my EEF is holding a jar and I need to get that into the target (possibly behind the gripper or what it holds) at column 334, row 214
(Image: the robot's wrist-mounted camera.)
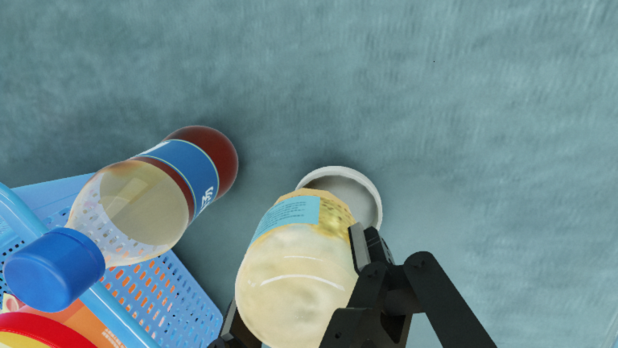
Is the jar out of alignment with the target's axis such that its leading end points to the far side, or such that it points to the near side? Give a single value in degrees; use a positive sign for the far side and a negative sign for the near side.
4.4
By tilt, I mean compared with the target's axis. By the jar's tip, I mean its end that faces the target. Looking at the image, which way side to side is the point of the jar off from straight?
Left
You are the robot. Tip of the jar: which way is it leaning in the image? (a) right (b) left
b
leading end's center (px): x=310, y=231
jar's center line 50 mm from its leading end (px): x=304, y=276
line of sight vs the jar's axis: 29.0°
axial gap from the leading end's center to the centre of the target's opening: 27 mm
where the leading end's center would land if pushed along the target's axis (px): x=315, y=212
